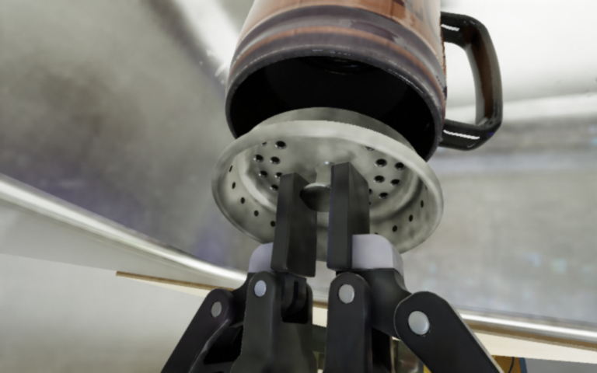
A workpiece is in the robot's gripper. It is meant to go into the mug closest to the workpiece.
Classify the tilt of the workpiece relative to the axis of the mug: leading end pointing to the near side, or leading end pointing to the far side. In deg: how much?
far side, 11°
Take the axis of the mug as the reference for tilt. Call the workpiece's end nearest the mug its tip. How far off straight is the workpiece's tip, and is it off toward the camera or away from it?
11°, away from the camera
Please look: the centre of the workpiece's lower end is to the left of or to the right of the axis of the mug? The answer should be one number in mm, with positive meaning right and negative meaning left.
1
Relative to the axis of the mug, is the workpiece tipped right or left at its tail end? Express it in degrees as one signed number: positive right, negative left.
0
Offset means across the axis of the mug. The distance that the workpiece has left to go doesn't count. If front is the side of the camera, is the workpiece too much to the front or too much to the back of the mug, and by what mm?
Too much to the back, 6 mm.
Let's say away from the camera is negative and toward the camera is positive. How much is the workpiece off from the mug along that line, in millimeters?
-6 mm
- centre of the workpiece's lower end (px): (326, 168)
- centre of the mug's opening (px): (327, 141)
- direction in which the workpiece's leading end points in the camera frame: [0.16, -0.78, 0.60]
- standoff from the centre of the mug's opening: 9 mm
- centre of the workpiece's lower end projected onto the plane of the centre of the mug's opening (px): (329, 150)
